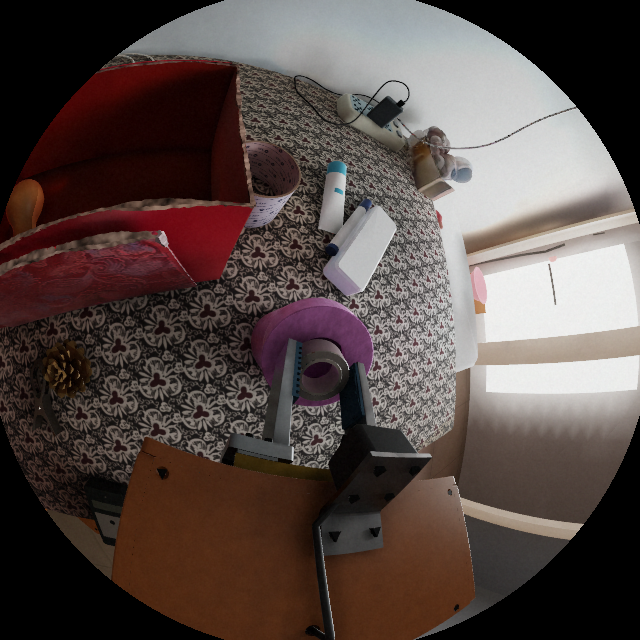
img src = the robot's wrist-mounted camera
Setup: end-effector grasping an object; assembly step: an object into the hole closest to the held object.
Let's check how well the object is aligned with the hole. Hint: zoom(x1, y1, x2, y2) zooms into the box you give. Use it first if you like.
zoom(250, 300, 360, 410)
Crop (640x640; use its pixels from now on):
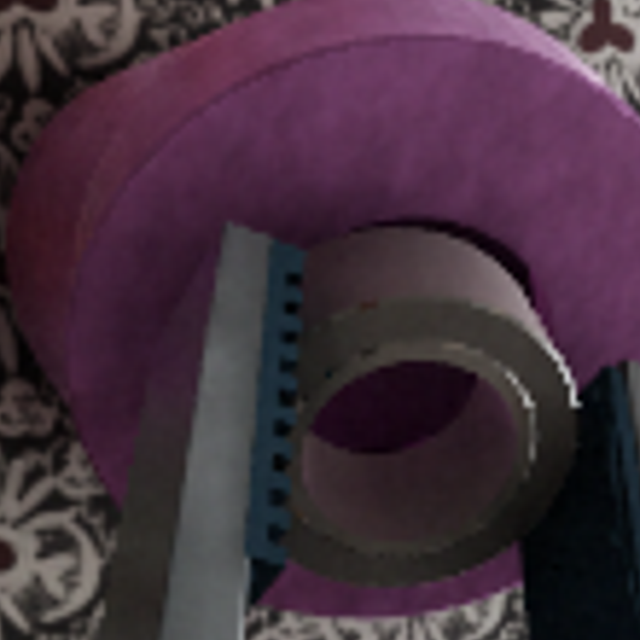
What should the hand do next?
Move the object 3 mm right and 2 mm farther from the camera. Then guide it straight in.
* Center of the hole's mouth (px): [404, 362]
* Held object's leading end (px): [383, 372]
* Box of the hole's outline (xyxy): [246, 217, 556, 491]
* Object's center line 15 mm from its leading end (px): [404, 436]
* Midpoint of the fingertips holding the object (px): [411, 369]
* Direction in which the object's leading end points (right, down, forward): [-0.18, -0.32, 0.93]
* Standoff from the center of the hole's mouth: 5 mm
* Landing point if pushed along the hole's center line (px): [377, 354]
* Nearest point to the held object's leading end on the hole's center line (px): [410, 380]
